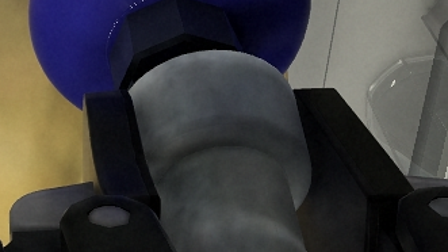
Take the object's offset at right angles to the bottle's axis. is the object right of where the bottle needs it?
yes

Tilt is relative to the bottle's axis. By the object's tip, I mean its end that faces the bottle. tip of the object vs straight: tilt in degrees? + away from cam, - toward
-5.9°
